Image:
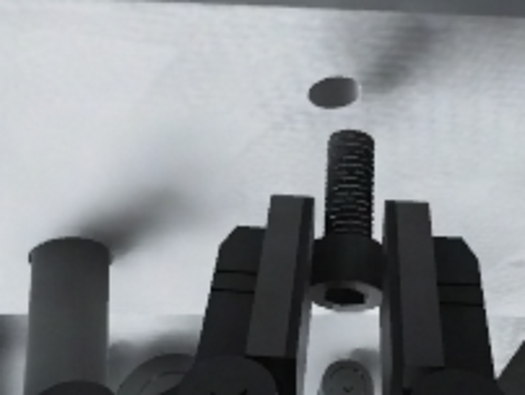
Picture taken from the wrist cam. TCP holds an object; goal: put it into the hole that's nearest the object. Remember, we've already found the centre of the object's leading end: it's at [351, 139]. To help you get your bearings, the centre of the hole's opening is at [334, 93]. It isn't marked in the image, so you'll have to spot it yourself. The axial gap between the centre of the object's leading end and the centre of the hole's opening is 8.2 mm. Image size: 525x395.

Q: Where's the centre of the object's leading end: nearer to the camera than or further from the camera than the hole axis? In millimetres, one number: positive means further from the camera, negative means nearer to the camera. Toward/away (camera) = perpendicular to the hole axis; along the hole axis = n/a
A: 2.5

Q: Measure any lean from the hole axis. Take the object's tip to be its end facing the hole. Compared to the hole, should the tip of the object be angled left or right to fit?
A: Left.

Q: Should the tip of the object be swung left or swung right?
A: It should be swung left.

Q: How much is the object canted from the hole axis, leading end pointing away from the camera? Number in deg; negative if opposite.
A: -3

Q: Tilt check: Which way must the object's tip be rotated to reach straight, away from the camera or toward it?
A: The tip must be rotated 3° away from the camera.

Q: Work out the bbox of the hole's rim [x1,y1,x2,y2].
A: [308, 77, 361, 108]

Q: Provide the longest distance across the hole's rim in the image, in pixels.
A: 53 px

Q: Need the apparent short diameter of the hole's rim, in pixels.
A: 31 px

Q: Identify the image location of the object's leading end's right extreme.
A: [374, 139]

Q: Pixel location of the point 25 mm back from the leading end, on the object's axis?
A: [346, 280]

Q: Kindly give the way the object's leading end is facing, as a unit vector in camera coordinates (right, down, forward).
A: [0.08, -0.79, 0.60]

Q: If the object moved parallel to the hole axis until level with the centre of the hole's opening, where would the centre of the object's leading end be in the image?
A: [345, 100]

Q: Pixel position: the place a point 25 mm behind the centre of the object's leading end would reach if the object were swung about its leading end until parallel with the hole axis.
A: [370, 275]
